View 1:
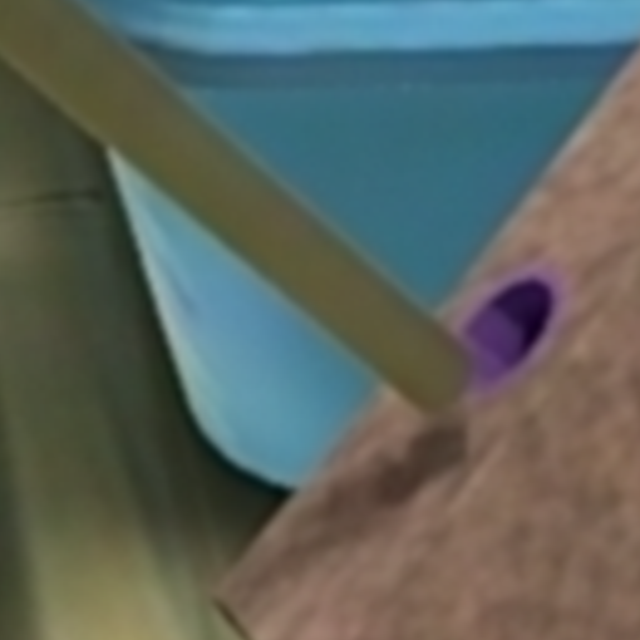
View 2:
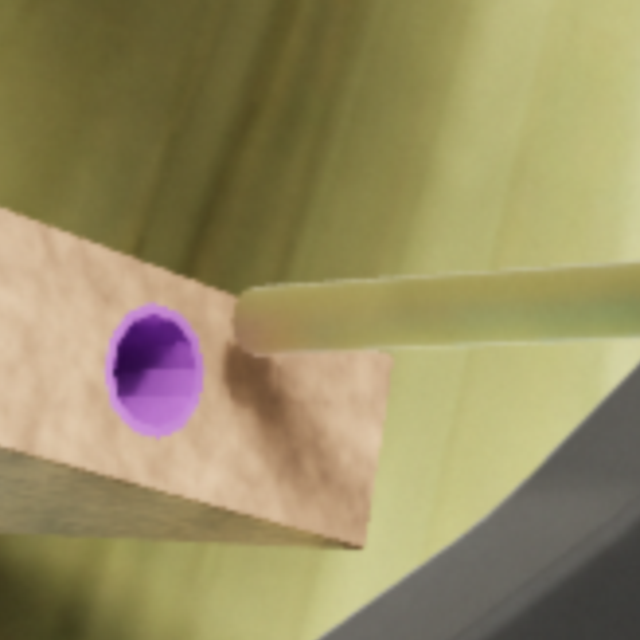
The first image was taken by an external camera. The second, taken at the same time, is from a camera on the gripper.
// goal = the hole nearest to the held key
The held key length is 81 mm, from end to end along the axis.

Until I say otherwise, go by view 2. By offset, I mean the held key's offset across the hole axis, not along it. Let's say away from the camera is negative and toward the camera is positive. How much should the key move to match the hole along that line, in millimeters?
+6 mm

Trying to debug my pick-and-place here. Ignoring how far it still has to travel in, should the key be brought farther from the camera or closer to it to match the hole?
Closer

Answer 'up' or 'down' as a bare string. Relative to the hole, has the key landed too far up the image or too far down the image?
up

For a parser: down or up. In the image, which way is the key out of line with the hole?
up

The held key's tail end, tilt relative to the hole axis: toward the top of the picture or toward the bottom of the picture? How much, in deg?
Up, 0.9°

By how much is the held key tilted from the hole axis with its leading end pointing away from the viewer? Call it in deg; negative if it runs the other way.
0.1
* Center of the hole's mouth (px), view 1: [504, 330]
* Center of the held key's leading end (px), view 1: [446, 380]
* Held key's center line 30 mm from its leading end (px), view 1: [30, 26]
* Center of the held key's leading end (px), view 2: [255, 321]
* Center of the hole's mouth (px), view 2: [155, 370]
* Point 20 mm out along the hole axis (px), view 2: [392, 367]
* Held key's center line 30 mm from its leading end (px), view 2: [632, 302]
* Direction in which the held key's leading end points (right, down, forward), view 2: [-0.80, 0.07, 0.59]
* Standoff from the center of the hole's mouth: 4 mm
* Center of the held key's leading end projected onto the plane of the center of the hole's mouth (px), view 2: [215, 322]
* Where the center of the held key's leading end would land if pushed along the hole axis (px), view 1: [490, 416]
